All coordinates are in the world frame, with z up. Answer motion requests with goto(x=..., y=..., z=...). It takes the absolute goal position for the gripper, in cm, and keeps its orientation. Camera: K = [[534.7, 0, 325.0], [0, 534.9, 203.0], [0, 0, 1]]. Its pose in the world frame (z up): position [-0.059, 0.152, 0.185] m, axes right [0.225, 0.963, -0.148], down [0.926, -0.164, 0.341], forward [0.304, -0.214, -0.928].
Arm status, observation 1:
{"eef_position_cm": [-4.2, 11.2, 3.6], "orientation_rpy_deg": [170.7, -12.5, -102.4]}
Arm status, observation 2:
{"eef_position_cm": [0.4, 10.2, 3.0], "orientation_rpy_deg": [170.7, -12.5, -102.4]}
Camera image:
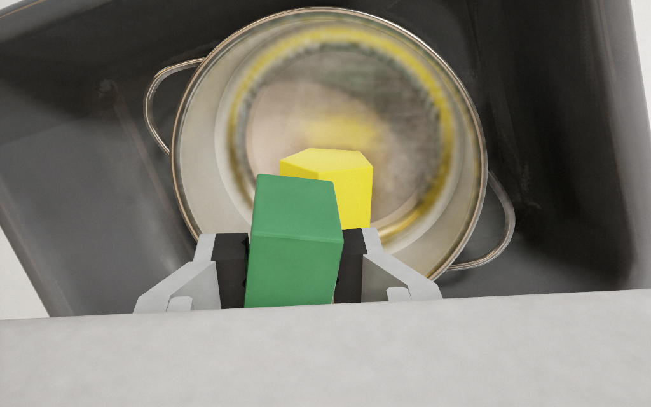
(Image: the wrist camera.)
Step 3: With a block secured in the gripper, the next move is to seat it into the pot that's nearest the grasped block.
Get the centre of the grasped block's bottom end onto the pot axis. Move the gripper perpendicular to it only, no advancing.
goto(x=-0.5, y=11.3, z=3.0)
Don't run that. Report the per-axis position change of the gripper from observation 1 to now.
[4.6, -1.0, -0.6]
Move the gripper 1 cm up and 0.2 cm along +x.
goto(x=0.6, y=10.2, z=4.0)
